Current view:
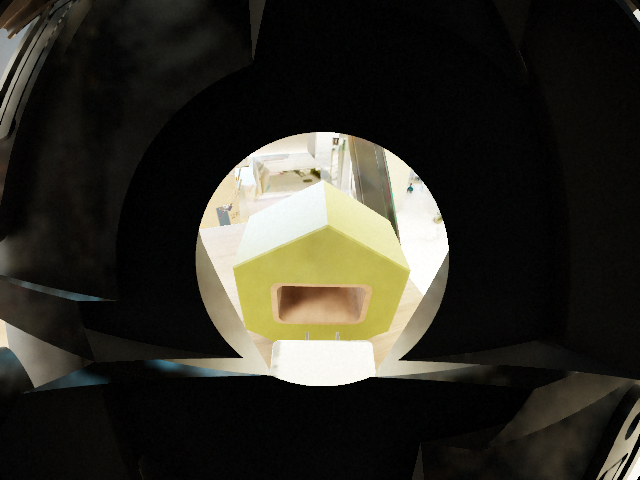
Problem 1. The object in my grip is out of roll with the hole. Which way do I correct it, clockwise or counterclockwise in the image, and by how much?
Clockwise, by 2°.
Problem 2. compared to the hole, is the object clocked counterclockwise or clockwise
counterclockwise
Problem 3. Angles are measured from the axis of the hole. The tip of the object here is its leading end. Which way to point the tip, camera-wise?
Away from the camera.
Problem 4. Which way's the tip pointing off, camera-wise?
Toward the camera.
